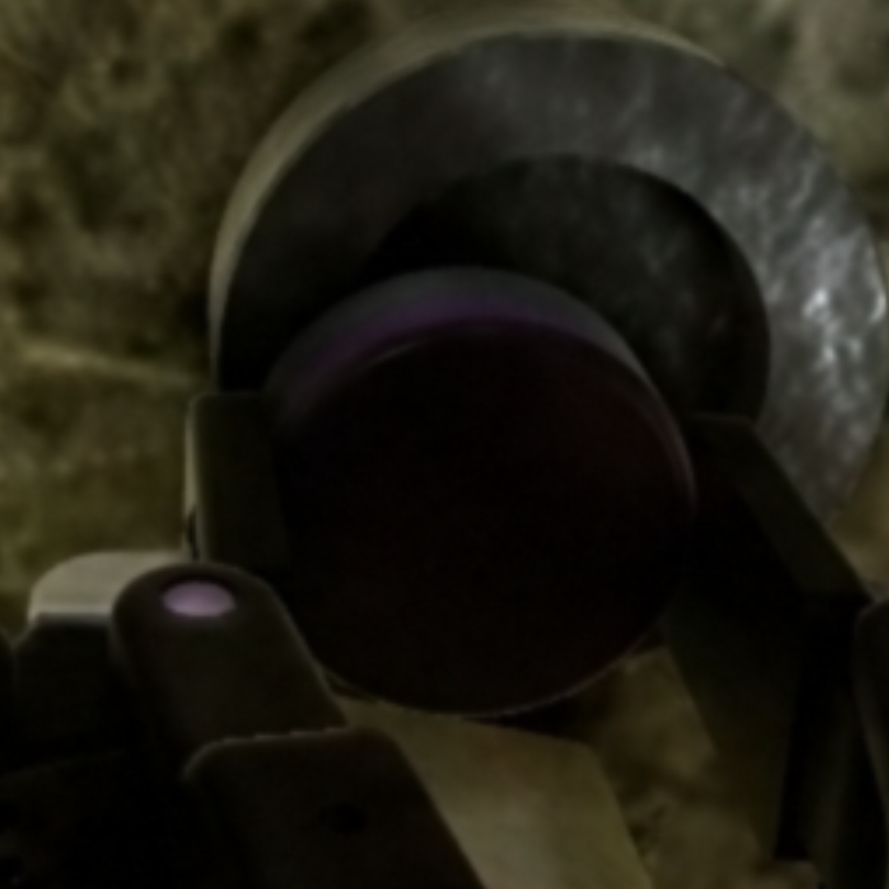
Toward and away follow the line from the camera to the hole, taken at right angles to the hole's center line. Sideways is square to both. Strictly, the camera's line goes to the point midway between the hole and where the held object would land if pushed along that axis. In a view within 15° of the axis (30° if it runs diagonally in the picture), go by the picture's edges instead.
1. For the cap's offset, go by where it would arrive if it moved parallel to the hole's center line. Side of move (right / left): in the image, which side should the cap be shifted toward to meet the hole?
Right
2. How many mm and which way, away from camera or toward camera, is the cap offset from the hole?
4.1 mm away from the camera.
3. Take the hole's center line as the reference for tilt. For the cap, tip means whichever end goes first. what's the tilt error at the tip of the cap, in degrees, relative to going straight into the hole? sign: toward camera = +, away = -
+3.8°
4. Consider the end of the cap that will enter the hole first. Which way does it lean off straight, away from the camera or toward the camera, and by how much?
Toward the camera, 3.8°
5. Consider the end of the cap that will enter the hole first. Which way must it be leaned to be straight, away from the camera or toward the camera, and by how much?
Away from the camera, 3.8°
